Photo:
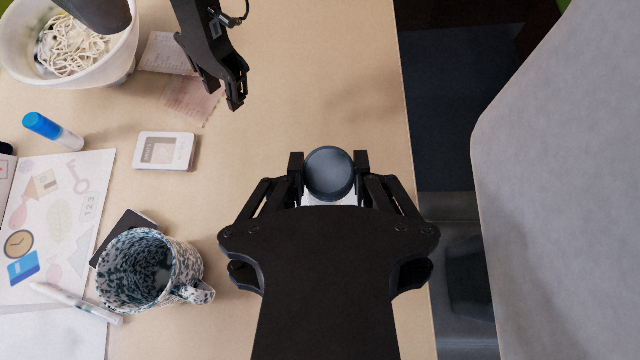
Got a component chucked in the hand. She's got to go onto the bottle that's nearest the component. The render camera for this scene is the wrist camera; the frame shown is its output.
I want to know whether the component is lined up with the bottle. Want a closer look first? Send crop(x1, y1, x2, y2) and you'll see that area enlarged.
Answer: crop(280, 130, 410, 260)
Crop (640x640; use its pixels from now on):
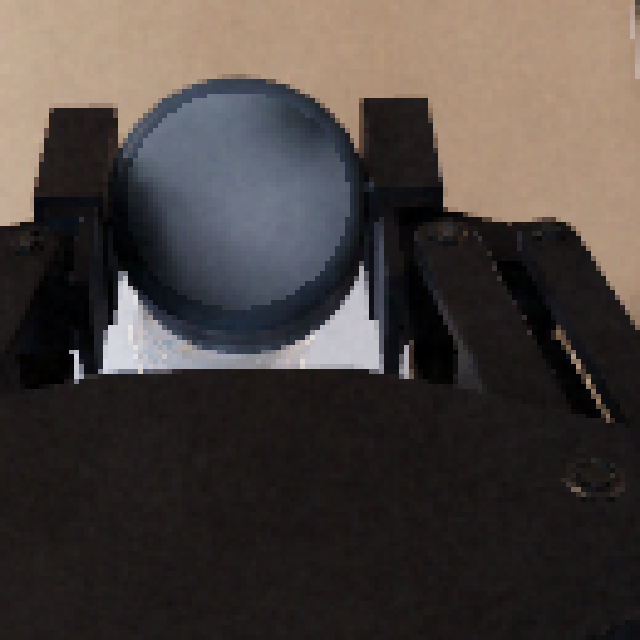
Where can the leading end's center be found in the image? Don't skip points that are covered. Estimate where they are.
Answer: (242, 232)
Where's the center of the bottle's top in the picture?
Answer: (213, 293)
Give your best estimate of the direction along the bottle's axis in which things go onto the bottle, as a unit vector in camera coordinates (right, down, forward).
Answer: [0.06, 0.31, 0.95]
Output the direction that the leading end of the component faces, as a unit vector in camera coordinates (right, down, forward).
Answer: [0.07, 0.21, 0.98]
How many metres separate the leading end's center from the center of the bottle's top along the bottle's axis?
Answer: Unclear at this size: about 0.048 to 0.074 m. A closer look would help.
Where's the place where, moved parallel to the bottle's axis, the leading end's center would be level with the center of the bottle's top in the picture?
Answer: (255, 350)
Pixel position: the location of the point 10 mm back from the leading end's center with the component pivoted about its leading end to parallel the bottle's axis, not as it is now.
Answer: (239, 205)
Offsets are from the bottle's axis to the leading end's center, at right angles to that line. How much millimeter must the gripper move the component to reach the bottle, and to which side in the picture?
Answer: 5 mm to the left
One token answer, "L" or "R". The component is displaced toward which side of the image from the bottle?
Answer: R
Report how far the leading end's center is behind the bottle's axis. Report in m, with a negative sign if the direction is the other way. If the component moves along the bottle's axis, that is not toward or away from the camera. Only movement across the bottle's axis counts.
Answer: -0.010
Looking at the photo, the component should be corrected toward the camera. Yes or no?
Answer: No
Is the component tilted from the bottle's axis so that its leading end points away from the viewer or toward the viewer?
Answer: away
